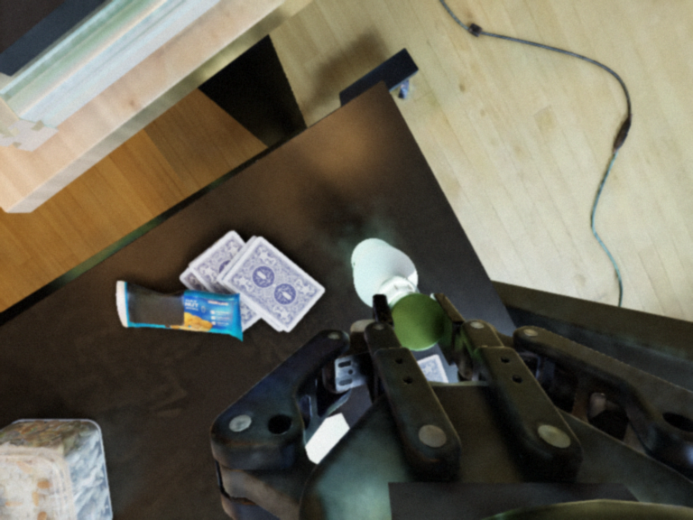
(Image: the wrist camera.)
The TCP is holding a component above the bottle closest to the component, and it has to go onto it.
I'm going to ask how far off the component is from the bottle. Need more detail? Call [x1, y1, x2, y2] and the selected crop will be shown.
[350, 280, 450, 380]
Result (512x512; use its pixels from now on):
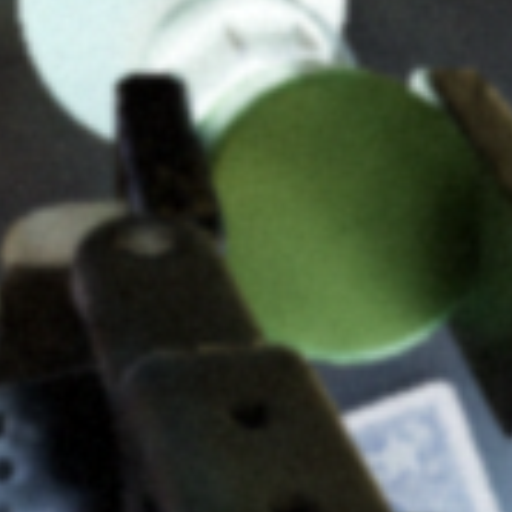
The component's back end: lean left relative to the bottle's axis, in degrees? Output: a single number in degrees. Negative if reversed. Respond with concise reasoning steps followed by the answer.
Leading end at (311, 193)
10 mm back along its center line: (331, 207)
If it were straight, that would be at (336, 230)
The difference has a component of 4.9 px left
At about 10.29 px/mm, that's 4.9 / 10.29 = 0.5 mm
Its back end leans asin(0.5 / 10) = 3° that way, so its leading end points right
=> 3
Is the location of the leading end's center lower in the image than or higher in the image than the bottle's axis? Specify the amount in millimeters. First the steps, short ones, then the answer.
Leading end at (311, 193), bottle at (275, 142)
Gap along the axis ≈ 5.5 mm
Pushed straight on, it lands at (299, 174)
Its miss has a component of 32.7 px down in the image
Scale that way ≈ 8.98 px/mm
Offset = 32.7 / 8.98 = 3.6 mm
=> lower, 3.6 mm
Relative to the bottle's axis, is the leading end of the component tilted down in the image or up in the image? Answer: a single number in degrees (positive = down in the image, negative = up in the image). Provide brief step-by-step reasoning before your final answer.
Leading end at (311, 193)
10 mm back along its center line: (331, 207)
If it were straight, that would be at (336, 230)
The difference has a component of 21.7 px up in the image
At about 9.83 px/mm, that's 21.7 / 9.83 = 2.2 mm
Its back end leans asin(2.2 / 10) = 13° that way, so its leading end points down in the image
=> 13
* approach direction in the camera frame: [-0.02, -0.17, 0.99]
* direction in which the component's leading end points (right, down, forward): [0.03, 0.05, 1.00]
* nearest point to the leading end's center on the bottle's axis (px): (286, 159)
